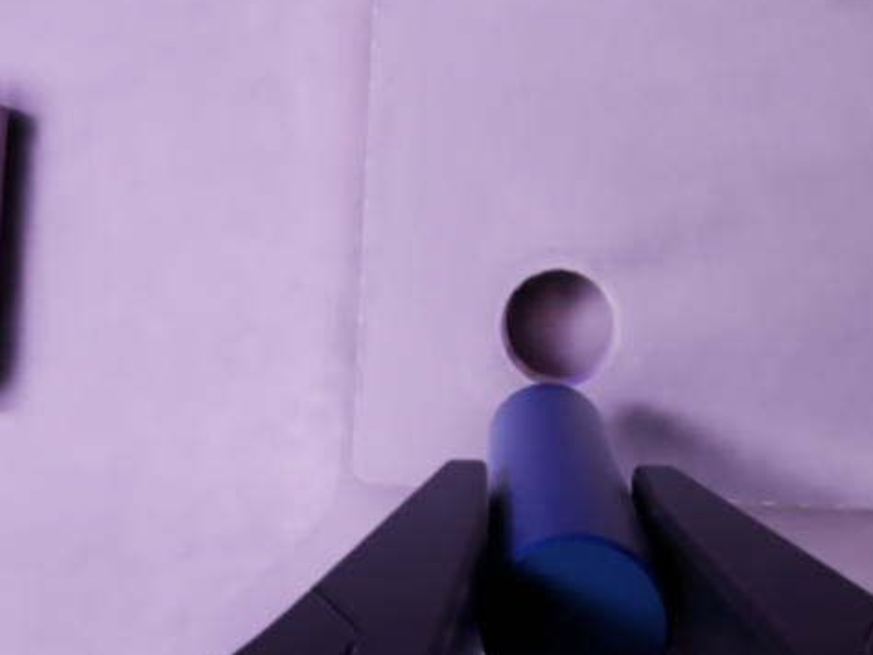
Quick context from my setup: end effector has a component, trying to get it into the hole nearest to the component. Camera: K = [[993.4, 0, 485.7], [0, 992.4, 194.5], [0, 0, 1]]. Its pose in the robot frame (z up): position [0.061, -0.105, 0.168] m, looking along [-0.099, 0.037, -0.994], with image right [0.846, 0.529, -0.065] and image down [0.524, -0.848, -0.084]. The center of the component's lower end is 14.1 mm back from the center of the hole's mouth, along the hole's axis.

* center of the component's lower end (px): (547, 441)
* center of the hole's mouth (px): (560, 327)
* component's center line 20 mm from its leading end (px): (555, 497)
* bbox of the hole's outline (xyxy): [502, 269, 618, 386]
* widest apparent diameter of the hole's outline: 118 px
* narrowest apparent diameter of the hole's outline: 116 px
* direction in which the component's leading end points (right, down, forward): [0.01, -0.07, 1.00]
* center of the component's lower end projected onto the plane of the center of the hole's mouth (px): (547, 425)
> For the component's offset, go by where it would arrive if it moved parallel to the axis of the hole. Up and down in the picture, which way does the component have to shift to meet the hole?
Up
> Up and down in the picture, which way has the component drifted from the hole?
Down
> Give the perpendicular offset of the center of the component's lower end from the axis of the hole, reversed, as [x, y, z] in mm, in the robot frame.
[-5.9, 13.1, 0.0]
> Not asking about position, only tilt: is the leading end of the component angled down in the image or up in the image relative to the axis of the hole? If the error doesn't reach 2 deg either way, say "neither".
up
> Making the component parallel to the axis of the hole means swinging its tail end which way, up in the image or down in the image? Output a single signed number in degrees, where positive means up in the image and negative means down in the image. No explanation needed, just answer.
9
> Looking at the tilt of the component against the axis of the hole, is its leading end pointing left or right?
left
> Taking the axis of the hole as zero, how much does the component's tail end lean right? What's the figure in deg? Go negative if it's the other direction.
3
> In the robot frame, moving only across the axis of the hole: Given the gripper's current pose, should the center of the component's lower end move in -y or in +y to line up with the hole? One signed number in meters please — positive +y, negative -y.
0.0131
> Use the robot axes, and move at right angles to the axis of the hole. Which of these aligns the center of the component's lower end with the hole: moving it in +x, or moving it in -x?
-x
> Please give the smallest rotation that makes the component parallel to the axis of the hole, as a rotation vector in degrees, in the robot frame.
[-6, -7, 0]
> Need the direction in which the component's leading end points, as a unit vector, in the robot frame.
[-0.12, 0.10, -0.99]
